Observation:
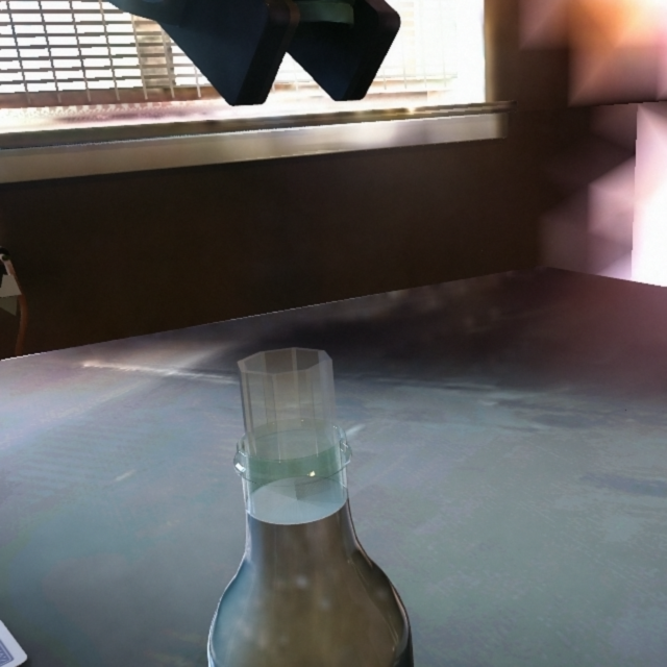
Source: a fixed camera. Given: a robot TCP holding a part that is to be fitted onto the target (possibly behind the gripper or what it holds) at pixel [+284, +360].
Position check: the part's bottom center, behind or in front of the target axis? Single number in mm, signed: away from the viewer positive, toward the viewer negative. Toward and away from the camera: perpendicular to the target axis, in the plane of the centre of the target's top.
12.8
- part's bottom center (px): (294, 31)
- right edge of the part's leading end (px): (353, 27)
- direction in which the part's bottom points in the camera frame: [0.08, 0.96, 0.26]
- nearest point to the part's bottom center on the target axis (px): (252, 24)
